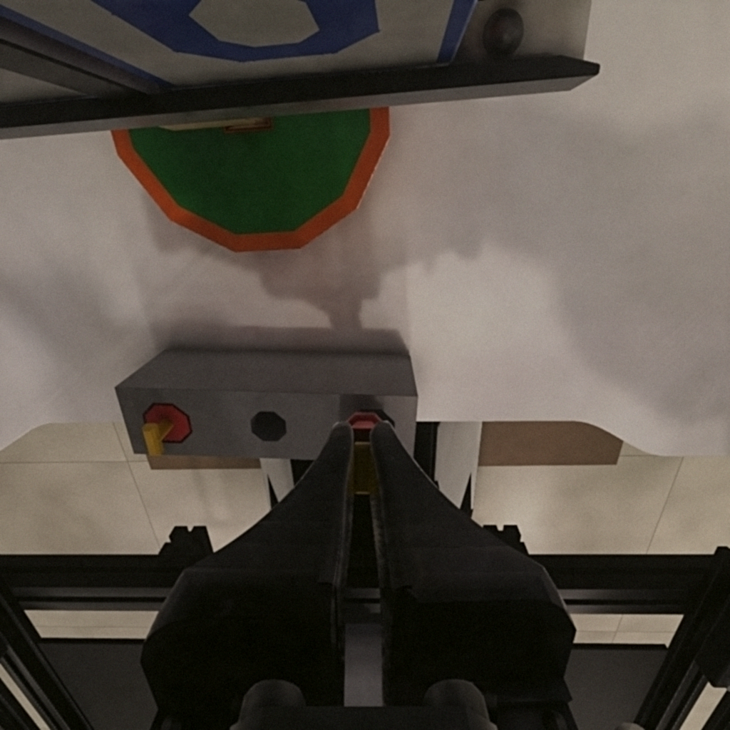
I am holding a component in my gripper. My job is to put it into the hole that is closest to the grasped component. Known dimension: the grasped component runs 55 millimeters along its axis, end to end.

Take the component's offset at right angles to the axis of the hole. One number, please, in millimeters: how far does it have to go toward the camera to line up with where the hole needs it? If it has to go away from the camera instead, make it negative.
-2.1 mm
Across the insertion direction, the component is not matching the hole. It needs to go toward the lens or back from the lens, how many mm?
Back from the lens, 2.1 mm.
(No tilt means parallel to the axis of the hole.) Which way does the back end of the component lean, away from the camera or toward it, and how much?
Toward the camera, 24 degrees.
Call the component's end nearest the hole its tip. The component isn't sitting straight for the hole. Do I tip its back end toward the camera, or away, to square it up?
Away
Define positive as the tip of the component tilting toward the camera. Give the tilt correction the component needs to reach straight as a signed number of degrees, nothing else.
24
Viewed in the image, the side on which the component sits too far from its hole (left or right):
Left
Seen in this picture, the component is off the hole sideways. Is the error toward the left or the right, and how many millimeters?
Toward the left, 2.6 mm
